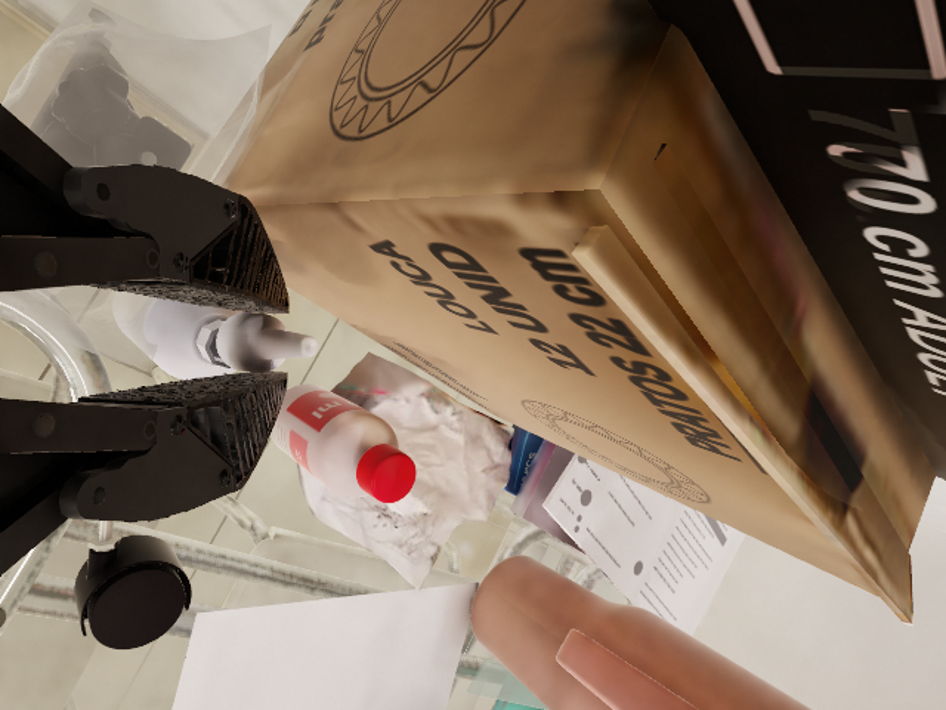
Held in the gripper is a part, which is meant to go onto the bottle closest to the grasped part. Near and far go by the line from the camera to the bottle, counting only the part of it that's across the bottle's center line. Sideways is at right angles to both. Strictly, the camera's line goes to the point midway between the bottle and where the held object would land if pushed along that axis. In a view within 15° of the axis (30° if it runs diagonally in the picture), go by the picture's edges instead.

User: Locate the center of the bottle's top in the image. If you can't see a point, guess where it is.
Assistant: (228, 346)

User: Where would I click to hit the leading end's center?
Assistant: (244, 341)

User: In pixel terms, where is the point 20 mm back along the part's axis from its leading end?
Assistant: (273, 343)

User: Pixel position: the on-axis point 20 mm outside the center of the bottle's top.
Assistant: (248, 357)

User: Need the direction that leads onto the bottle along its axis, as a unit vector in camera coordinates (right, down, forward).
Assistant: [-0.62, -0.18, 0.77]

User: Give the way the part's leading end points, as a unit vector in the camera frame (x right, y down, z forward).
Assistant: [-0.72, -0.05, 0.70]

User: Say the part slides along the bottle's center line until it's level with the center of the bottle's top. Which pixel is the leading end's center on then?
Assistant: (242, 341)

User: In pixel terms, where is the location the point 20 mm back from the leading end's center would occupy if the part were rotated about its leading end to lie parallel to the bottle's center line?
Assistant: (265, 352)

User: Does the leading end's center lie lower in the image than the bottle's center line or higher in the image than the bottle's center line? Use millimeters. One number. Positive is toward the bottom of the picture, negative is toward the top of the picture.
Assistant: -3.8

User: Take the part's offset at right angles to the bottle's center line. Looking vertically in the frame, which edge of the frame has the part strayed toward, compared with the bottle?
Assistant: The top edge

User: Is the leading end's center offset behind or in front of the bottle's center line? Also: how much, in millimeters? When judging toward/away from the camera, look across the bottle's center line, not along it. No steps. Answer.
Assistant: 3.1 mm behind

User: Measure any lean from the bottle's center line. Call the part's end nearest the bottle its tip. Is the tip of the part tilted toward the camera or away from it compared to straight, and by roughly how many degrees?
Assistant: Toward the camera, 2.7°

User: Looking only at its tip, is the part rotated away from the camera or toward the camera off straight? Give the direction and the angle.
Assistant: Toward the camera, 2.7°

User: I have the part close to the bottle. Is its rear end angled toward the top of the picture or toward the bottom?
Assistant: Top

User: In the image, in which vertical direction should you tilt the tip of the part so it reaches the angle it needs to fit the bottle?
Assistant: Up

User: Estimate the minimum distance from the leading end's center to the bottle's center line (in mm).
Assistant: 4.9

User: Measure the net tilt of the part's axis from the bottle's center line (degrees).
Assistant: 10.2
